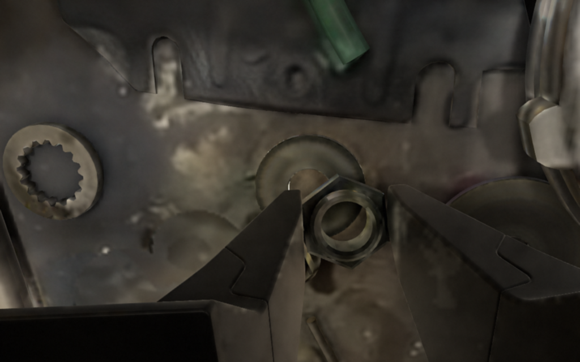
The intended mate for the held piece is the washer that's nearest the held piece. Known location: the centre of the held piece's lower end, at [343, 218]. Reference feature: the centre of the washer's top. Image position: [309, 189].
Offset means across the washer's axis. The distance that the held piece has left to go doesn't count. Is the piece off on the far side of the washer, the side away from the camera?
Yes

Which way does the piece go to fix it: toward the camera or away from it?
Toward the camera, 4.3 mm.

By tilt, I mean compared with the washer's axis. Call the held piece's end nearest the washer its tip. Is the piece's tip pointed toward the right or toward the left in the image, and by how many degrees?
Toward the left, 4.1°

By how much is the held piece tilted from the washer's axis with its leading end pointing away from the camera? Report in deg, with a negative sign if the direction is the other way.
11.8

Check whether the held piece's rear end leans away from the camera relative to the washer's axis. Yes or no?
No
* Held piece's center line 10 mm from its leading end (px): [346, 226]
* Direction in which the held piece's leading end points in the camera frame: [0.03, -0.13, 0.99]
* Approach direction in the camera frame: [0.12, -0.32, 0.94]
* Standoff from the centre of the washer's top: 5.3 mm
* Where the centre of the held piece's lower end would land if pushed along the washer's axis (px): [343, 210]
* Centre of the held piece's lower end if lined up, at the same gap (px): [307, 197]
